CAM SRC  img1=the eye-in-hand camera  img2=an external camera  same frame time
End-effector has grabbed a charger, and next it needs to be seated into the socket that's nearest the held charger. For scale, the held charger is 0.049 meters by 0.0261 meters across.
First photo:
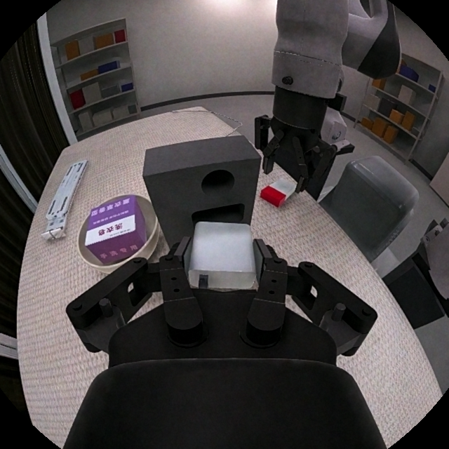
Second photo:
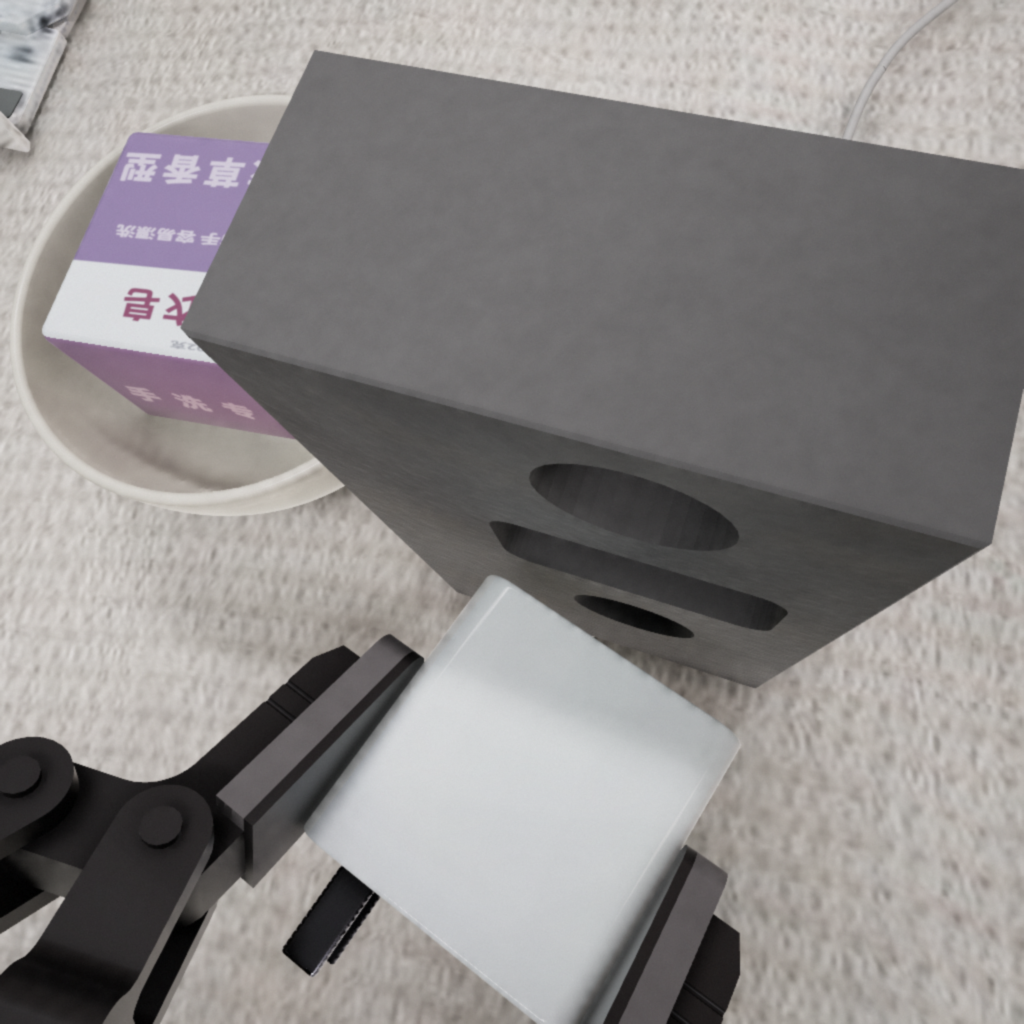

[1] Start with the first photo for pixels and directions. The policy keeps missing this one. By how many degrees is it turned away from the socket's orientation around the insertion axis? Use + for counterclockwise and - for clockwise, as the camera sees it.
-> -4°

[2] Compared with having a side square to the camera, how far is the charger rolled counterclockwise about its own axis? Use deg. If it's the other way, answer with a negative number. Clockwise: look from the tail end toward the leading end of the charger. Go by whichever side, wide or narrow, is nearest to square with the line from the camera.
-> -3

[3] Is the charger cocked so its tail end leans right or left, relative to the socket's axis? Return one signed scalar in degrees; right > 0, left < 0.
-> -13

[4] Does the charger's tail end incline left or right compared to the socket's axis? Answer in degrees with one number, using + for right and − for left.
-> -13

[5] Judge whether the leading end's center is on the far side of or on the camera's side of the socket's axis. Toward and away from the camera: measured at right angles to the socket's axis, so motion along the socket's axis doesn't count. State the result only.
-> far side

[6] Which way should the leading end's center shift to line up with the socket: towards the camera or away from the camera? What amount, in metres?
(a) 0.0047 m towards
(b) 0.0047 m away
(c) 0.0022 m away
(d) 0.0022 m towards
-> a

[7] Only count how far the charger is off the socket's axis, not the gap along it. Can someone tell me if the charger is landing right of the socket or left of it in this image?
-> It's landing left of it.

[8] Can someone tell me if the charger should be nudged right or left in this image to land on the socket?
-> It should be nudged right.

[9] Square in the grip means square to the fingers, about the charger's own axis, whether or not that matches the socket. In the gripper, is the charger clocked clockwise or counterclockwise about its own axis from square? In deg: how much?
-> clockwise, 2 degrees

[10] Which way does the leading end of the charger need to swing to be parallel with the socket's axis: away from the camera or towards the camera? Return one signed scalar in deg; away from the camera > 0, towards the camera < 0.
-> -11
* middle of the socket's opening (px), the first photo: [218, 217]
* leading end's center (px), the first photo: [222, 232]
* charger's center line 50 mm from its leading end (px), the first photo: [221, 281]
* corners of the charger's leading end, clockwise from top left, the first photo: [195, 220], [251, 223], [247, 243], [196, 241]
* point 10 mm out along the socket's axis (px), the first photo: [221, 225]
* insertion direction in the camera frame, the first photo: [-0.26, -0.75, 0.61]
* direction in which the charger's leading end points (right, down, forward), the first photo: [0.01, -0.69, 0.73]
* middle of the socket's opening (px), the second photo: [632, 577]
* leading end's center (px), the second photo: [606, 665]
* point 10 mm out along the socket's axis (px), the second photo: [615, 633]
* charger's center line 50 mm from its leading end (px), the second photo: [432, 929]
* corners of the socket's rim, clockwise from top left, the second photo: [483, 515], [794, 607], [766, 634], [507, 555]
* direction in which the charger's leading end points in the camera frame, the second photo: [0.57, -0.77, 0.29]
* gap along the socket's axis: 0.0151 m
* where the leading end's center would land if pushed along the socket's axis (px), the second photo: [631, 583]
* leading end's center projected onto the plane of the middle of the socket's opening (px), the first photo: [218, 220]

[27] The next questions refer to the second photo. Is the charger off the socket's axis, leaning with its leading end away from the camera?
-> yes
